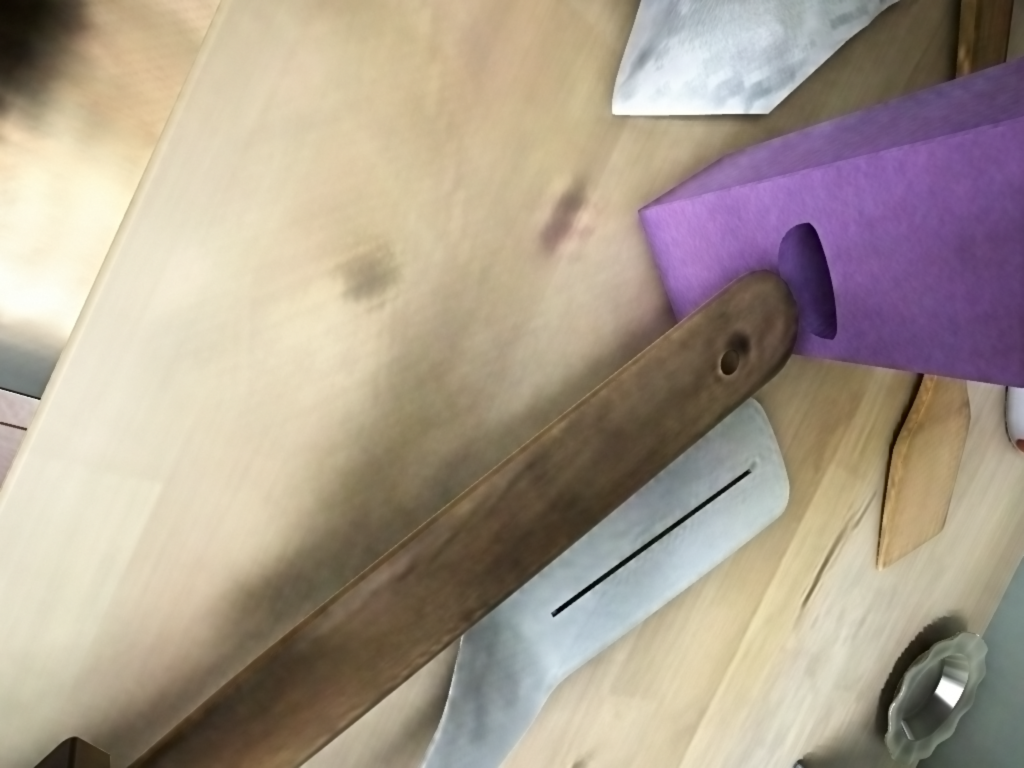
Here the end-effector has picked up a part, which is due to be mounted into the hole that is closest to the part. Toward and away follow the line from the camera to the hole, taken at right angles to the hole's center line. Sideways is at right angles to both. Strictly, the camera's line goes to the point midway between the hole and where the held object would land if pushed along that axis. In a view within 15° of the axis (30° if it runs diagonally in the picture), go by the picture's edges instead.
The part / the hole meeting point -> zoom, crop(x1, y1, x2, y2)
crop(480, 60, 960, 540)
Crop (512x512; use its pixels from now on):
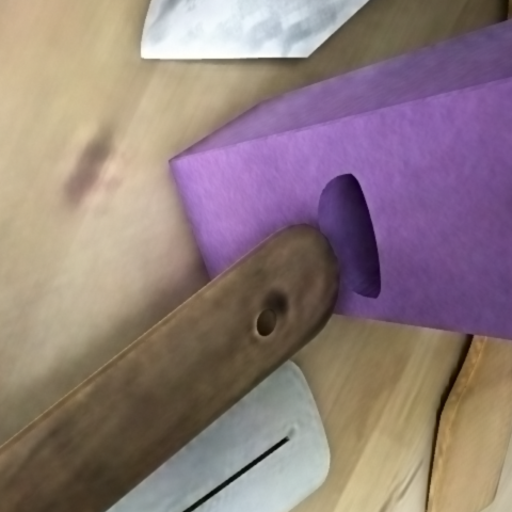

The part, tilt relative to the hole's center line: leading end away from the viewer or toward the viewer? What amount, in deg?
1° away

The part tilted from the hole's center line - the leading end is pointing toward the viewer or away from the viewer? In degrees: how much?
1° away

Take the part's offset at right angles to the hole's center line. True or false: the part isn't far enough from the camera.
False

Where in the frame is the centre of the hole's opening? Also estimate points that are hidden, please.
(347, 239)

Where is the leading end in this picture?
(317, 262)

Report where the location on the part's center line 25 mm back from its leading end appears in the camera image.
(244, 320)

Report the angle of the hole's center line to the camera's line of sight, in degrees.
44

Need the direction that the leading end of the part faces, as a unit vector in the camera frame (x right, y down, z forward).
[0.79, -0.56, 0.24]

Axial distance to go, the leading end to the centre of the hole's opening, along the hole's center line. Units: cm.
0.1 cm

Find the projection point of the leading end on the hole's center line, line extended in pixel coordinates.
(344, 241)

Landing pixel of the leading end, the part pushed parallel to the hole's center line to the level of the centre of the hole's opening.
(320, 260)
